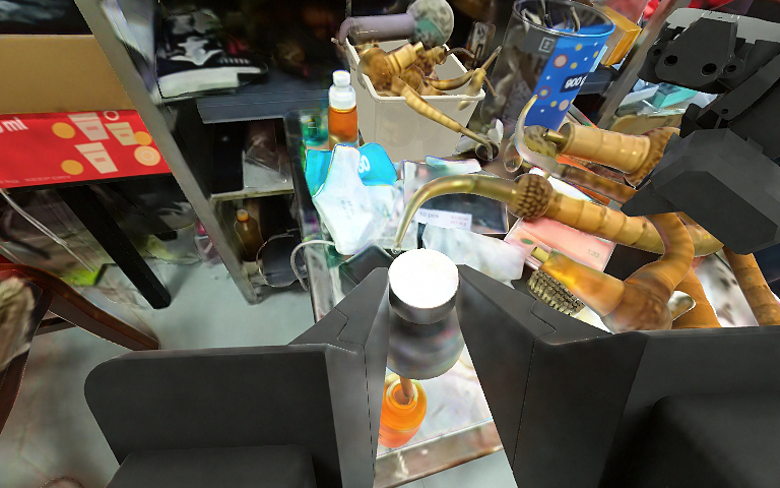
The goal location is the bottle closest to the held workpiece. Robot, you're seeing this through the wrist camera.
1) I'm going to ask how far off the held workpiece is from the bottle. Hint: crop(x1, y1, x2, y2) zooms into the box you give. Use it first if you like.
crop(350, 360, 460, 470)
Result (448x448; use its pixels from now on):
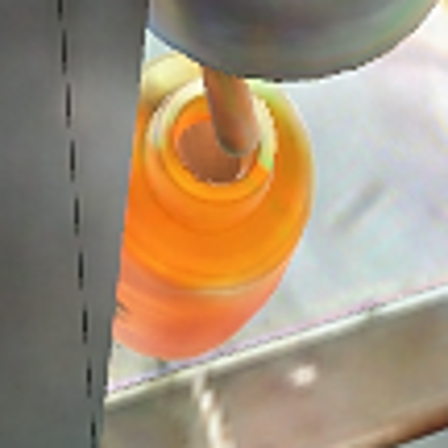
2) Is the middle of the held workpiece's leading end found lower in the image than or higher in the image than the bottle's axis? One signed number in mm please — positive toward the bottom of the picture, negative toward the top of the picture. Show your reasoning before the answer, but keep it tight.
Lower end at (236, 134), bottle at (217, 136)
Gap along the axis ≈ 30.7 mm
Pushed straight in, it lands at (213, 179)
Its miss has a component of 43.2 px toward the bottom of the picture
Scale that way ≈ 6.38 px/mm
Offset = 43.2 / 6.38 = 6.8 mm
=> 6.8
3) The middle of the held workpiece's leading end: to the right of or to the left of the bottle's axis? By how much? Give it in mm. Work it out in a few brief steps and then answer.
Lower end at (236, 134), bottle at (217, 136)
Gap along the axis ≈ 30.7 mm
Pushed straight in, it lands at (213, 179)
Its miss has a component of 4.2 px to the left
Scale that way ≈ 5.88 px/mm
Offset = 4.2 / 5.88 = 0.7 mm
=> Left, 0.7 mm
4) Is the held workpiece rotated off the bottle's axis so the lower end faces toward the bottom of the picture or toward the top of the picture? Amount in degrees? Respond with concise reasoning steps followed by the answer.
Lower end at (236, 134)
50 mm back along its center line: (247, 15)
If it were straight, that would be at (289, 32)
The difference has a component of 15.9 px toward the top of the picture
At about 8.44 px/mm, that's 15.9 / 8.44 = 1.9 mm
Its back end leans asin(1.9 / 50) = 2° that way, so its lower end points toward the bottom of the picture
=> Down, 2°
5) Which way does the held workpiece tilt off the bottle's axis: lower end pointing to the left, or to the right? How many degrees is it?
Right, 6°
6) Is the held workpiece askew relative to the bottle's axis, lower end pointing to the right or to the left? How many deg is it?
Right, 6°
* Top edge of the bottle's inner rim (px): (216, 91)
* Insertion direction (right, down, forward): [-0.08, 0.60, 0.79]
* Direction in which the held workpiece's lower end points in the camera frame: [0.02, 0.63, 0.77]
